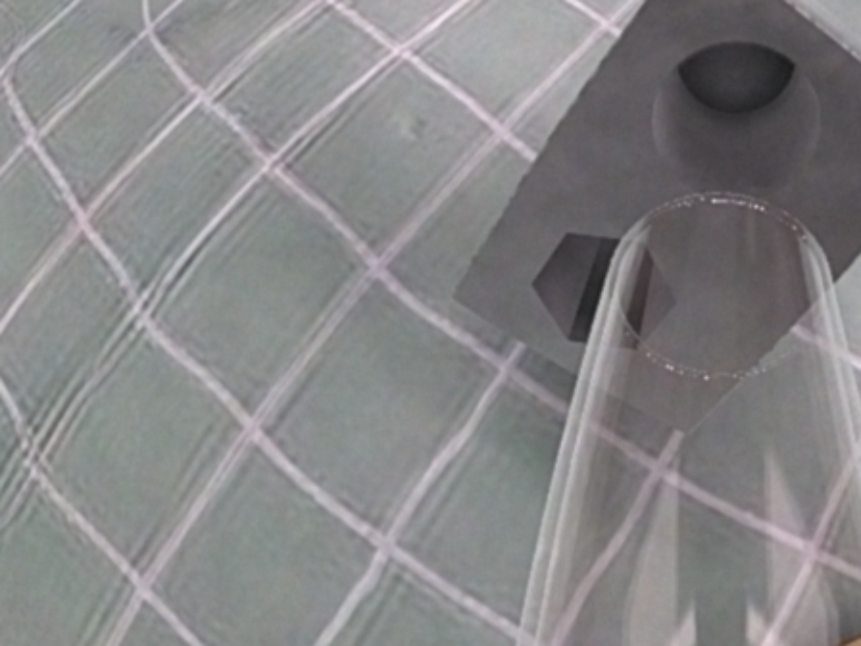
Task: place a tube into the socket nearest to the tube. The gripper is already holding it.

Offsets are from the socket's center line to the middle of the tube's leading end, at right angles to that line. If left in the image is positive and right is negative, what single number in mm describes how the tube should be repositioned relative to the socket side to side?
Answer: -1.6 mm
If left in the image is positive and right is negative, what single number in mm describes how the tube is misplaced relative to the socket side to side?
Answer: +1.6 mm
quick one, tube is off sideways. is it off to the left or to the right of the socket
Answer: to the left
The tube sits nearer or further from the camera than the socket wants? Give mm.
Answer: Further, 5.9 mm.
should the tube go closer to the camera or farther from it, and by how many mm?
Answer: closer to the camera, 5.9 mm
